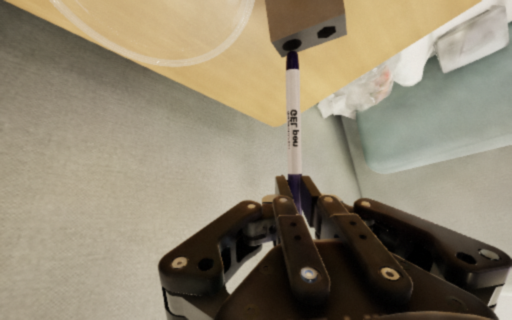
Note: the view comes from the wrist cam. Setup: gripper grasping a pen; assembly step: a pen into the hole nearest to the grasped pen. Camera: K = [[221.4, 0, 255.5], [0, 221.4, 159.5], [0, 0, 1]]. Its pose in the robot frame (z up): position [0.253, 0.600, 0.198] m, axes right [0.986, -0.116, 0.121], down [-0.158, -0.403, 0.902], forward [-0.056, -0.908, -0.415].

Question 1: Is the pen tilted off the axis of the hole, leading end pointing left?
No
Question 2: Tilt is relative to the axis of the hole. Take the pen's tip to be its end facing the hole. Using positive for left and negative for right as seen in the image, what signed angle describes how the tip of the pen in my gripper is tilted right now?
-7°
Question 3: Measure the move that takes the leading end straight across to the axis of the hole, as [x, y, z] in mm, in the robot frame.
[-0.3, 4.1, 1.5]
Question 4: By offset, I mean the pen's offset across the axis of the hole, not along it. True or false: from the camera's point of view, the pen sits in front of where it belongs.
False
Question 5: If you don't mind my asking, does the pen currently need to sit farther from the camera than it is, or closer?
closer
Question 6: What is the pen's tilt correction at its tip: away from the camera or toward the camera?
The tip needs 5° away from the camera.
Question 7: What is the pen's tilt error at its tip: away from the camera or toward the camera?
The tip is off by 5° toward the camera.
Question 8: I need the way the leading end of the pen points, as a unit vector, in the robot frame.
[0.14, 0.44, -0.89]
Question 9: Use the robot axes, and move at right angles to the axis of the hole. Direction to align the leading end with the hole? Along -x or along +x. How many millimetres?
-x, 0.3 mm
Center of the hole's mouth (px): x=291, y=45
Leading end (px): x=292, y=51
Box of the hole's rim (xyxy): [282, 39, 301, 50]
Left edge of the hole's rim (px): x=282, y=47
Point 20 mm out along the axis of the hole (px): x=295, y=71
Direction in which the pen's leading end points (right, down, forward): [-0.02, -1.00, -0.04]
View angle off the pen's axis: 67°
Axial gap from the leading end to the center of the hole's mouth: 2.4 mm
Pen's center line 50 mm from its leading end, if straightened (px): x=301, y=117
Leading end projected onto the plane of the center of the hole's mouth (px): x=291, y=48
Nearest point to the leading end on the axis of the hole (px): x=292, y=48
